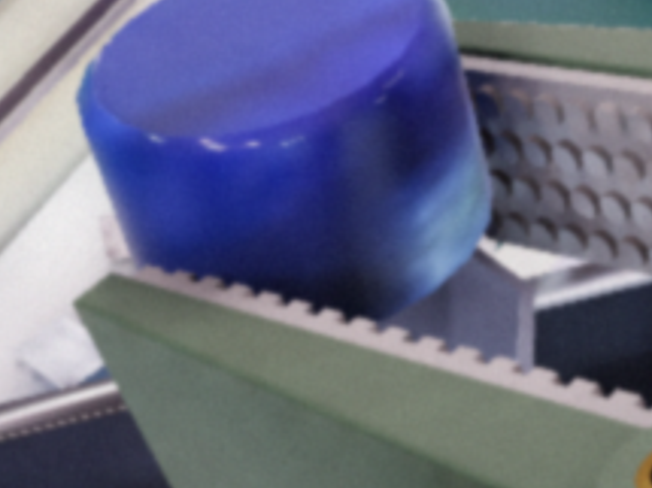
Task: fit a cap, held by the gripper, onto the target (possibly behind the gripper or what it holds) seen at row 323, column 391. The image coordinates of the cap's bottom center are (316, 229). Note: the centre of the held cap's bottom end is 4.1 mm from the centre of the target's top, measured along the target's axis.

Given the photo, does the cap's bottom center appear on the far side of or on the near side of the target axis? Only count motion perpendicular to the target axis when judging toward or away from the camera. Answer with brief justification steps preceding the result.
Bottom at (316, 229), target at (391, 323)
Gap along the axis ≈ 4.1 mm
Pushed straight on, it lands at (317, 261)
Its miss has a component of 63.1 px to the far side
Scale that way ≈ 7.16 px/mm
Offset = 63.1 / 7.16 = 8.8 mm
Final answer: Far side
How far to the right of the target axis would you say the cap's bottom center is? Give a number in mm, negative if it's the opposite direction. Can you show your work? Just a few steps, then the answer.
Bottom at (316, 229), target at (391, 323)
Gap along the axis ≈ 4.1 mm
Pushed straight on, it lands at (317, 261)
Its miss has a component of 72.8 px left
Scale that way ≈ 10.6 px/mm
Offset = 72.8 / 10.6 = 6.9 mm
Final answer: -6.9
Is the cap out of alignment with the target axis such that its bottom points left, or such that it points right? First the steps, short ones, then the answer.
Bottom at (316, 229)
20 mm back along its center line: (262, 54)
If it were straight, that would be at (311, 60)
The difference has a component of 49.3 px left
At about 11.22 px/mm, that's 49.3 / 11.22 = 4.4 mm
Its tail end leans asin(4.4 / 20) = 13° that way, so its bottom points right
Final answer: Right
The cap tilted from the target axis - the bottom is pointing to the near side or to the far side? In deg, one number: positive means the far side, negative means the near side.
-5
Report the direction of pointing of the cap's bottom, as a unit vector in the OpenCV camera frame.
[0.18, 0.83, 0.53]
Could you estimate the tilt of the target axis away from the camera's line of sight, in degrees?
47°
